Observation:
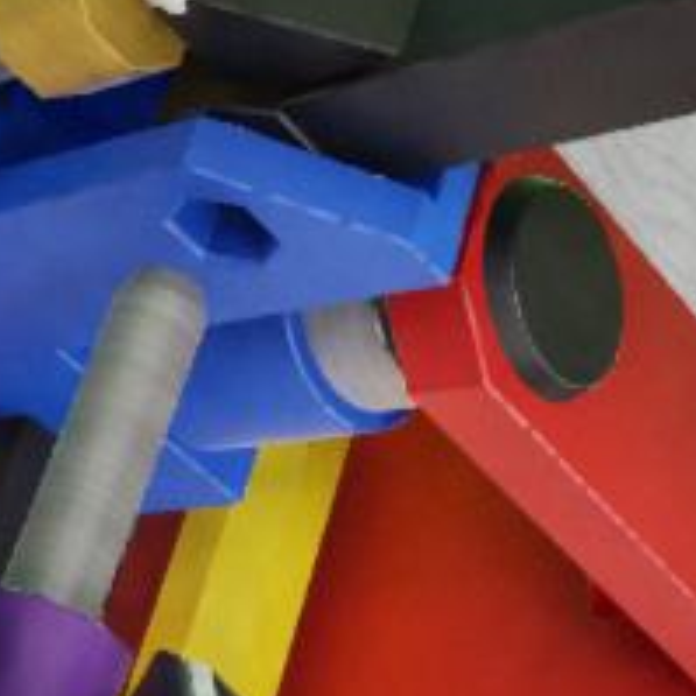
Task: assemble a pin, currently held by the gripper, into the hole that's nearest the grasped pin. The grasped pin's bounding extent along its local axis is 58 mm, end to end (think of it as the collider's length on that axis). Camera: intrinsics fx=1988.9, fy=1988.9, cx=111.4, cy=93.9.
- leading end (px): [170, 283]
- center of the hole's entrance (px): [222, 232]
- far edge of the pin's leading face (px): [165, 298]
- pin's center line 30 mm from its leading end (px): [43, 618]
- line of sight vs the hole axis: 59°
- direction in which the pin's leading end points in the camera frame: [0.34, -0.82, 0.46]
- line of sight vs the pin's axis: 67°
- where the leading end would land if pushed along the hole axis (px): [194, 220]
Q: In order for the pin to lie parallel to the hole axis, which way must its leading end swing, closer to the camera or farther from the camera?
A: farther
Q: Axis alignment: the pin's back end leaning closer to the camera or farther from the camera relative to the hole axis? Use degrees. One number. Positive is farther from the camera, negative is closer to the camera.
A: 6
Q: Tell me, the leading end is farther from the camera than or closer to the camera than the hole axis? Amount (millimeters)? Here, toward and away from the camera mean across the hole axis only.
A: closer, 0.3 mm
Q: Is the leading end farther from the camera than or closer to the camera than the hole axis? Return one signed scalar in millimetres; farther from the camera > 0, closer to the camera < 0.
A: -0.3
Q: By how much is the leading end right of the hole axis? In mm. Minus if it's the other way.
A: -2.6
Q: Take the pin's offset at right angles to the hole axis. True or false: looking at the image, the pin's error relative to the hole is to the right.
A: False
